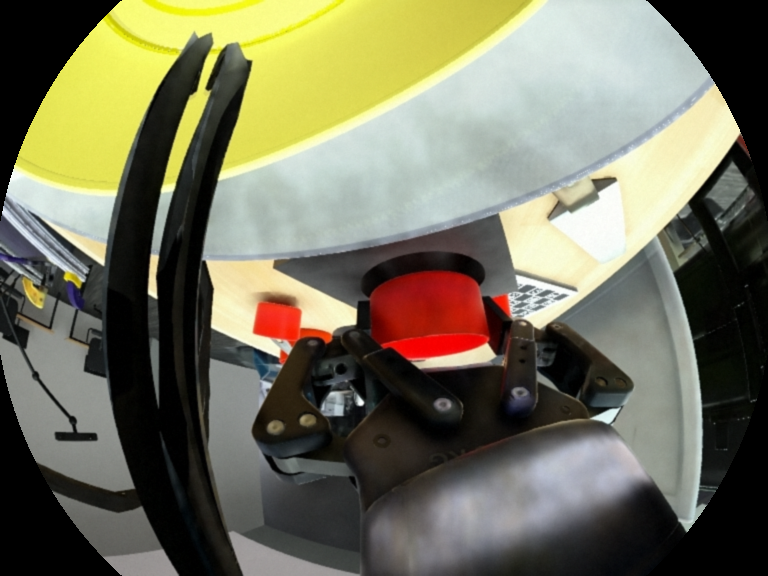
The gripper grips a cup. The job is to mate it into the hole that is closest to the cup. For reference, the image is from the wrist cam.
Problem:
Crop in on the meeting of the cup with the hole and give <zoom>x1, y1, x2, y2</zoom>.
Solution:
<zoom>300, 170, 550, 420</zoom>
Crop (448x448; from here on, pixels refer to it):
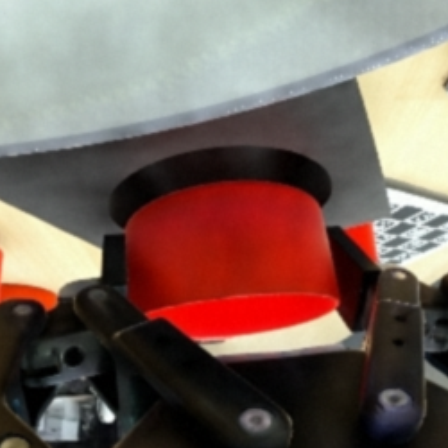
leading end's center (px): (222, 223)
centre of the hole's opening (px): (221, 206)
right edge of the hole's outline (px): (330, 194)
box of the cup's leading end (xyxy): [125, 177, 317, 254]
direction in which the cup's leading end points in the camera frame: [-0.05, -0.91, 0.41]
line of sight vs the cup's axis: 68°
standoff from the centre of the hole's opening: 2.2 mm
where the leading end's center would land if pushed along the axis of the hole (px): (222, 217)

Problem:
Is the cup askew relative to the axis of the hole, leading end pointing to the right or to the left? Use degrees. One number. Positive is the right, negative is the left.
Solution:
-1

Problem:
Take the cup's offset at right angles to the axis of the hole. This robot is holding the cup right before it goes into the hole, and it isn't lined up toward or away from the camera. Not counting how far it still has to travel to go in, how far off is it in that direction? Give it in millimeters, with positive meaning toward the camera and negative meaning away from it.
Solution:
-9.7 mm

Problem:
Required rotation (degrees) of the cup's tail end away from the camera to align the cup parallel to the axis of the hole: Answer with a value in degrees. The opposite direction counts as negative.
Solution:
-1
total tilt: 1°
